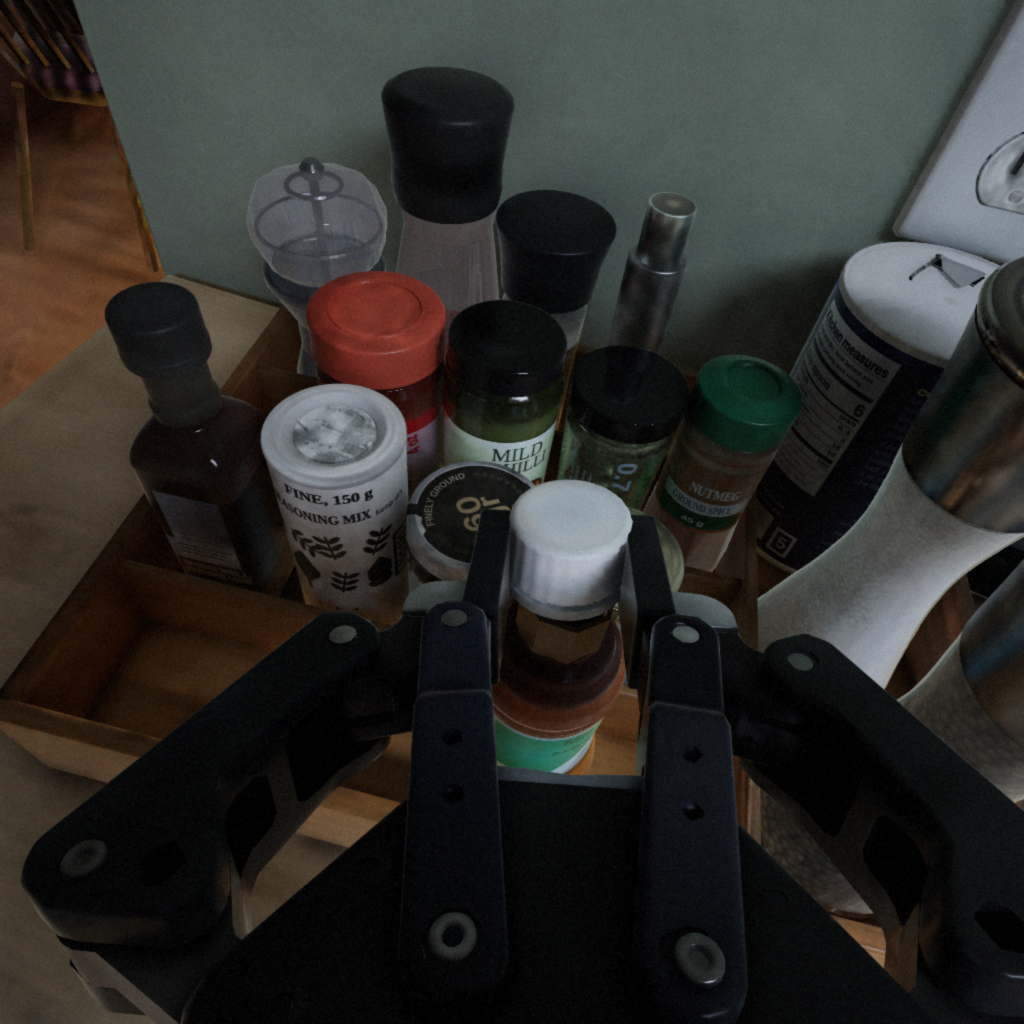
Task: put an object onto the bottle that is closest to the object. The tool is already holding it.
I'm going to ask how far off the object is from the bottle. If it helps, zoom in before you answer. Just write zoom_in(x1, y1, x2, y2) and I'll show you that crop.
zoom_in(430, 500, 650, 720)
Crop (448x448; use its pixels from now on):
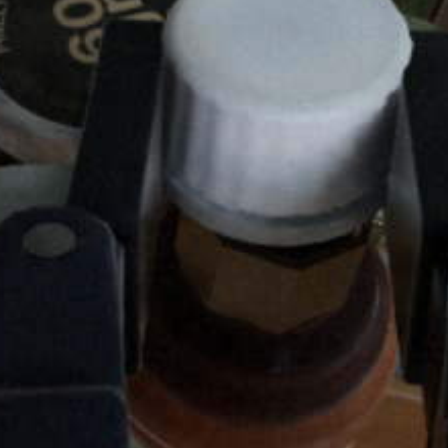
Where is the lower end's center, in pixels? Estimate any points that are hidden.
(276, 151)
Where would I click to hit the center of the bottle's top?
(286, 180)
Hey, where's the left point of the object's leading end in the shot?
(154, 127)
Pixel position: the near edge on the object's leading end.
(246, 243)
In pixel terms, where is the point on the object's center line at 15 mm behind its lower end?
(284, 57)
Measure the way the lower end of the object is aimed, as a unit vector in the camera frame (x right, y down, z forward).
[-0.01, 0.76, 0.65]
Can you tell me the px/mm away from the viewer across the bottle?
6.8
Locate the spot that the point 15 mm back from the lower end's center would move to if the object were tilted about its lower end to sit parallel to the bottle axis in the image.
(296, 77)
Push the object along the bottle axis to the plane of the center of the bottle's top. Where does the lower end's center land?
(269, 177)
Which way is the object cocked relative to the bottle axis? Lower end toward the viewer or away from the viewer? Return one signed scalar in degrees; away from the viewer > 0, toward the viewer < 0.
-10
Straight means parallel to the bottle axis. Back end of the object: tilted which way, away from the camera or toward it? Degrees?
Away from the camera, 10°
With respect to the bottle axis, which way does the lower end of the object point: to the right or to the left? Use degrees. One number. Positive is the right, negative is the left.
7
